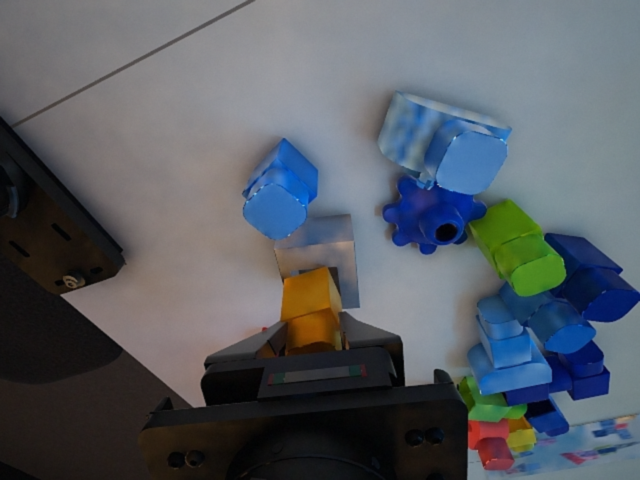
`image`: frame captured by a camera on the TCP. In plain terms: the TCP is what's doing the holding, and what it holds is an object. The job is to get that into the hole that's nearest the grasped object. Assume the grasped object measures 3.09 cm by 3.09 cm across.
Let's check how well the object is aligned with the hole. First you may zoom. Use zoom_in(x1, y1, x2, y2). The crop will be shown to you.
zoom_in(240, 230, 370, 360)
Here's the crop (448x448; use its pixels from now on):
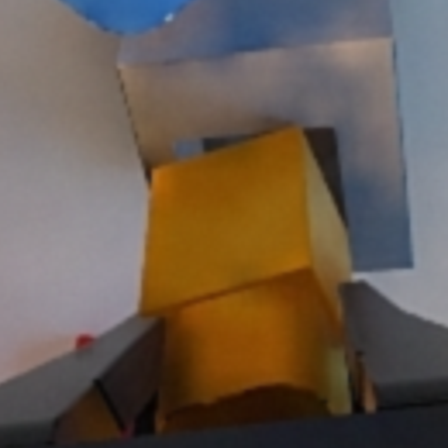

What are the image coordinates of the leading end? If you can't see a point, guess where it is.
[252, 203]

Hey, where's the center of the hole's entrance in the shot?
[264, 194]

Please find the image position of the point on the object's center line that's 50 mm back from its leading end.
[256, 410]

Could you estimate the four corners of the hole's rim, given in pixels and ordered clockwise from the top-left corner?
[172, 141], [334, 125], [349, 243], [199, 256]

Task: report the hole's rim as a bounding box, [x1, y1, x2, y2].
[172, 125, 349, 256]

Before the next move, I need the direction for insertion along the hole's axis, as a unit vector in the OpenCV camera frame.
[0.01, -0.56, 0.83]

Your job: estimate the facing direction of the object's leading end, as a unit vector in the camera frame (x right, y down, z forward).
[-0.03, -0.54, 0.84]

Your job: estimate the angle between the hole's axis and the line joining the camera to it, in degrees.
43°

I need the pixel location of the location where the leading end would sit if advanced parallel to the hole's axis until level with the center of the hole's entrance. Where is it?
[252, 194]

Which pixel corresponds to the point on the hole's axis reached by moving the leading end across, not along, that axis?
[263, 202]

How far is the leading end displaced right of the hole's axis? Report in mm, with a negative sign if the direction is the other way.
-2.4

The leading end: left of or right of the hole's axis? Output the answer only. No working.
Left

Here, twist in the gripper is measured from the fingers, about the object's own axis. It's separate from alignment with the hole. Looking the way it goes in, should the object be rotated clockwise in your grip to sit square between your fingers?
Yes

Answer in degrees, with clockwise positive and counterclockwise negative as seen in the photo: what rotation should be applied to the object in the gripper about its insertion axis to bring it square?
+13°

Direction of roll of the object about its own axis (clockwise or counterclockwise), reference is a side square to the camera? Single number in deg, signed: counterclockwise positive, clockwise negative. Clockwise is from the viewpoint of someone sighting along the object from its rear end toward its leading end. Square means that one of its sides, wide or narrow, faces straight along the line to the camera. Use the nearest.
+19

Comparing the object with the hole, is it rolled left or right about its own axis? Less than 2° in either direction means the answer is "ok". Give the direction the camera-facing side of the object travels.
Left

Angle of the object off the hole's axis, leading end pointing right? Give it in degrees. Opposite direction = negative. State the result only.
-2

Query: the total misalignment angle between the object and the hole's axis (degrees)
3°
